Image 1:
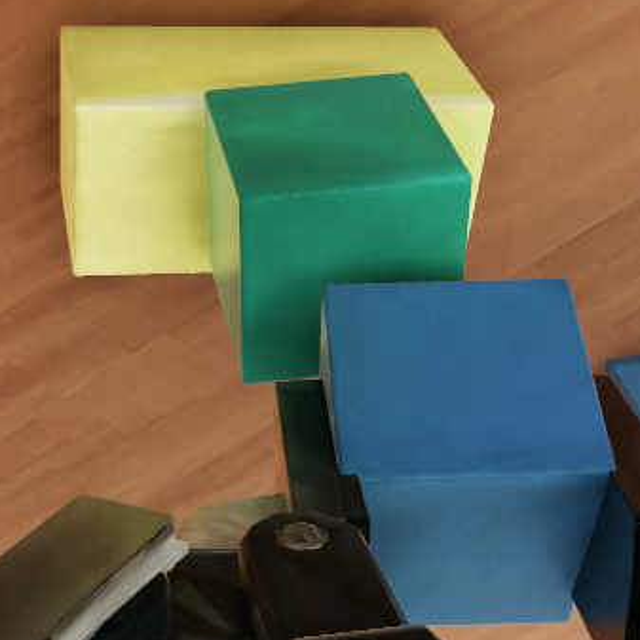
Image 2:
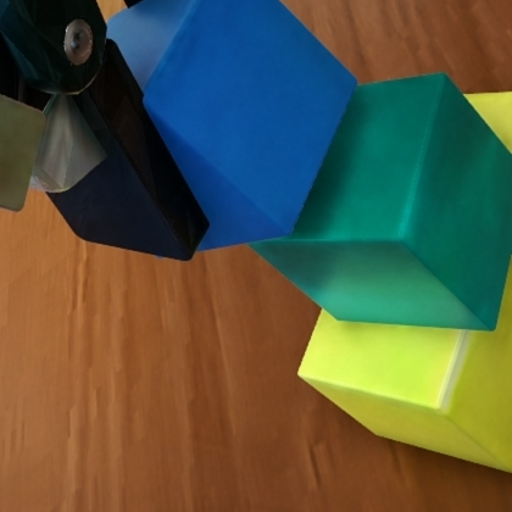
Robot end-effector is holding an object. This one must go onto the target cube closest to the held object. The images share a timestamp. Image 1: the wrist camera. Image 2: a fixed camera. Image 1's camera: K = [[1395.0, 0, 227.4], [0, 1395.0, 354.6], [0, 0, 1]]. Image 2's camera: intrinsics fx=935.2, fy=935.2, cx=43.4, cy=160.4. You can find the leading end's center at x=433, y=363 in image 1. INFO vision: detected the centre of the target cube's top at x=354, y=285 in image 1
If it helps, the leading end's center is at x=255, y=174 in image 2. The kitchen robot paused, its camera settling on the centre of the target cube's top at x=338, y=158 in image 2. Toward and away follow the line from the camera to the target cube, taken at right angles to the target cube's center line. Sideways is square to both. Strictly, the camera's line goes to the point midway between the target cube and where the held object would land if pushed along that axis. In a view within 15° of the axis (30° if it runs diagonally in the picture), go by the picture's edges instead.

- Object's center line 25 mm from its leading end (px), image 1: x=460, y=528
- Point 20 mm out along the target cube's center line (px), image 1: x=395, y=381
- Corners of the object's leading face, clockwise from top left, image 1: x=322, y=282, x=569, y=275, x=532, y=435, x=314, y=441
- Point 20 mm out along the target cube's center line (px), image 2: x=265, y=85
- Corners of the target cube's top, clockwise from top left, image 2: x=287, y=92, x=446, y=68, x=401, y=240, x=237, y=240
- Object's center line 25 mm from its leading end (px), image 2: x=140, y=69
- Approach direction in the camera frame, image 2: [0.69, 0.53, 0.50]
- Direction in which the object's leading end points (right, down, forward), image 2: [0.73, 0.62, 0.29]
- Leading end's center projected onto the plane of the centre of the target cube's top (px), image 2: x=288, y=204
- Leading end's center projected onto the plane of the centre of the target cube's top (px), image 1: x=414, y=321
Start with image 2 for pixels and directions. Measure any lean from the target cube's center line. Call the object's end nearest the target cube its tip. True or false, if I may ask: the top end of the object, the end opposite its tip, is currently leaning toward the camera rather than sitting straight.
False
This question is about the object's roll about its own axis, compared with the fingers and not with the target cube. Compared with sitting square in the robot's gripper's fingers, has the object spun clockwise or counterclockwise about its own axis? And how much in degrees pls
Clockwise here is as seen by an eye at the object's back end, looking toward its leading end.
Counterclockwise, 0.6°
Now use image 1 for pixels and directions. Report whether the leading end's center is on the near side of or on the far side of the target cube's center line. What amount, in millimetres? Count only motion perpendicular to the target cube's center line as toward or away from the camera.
Far side, 9 mm
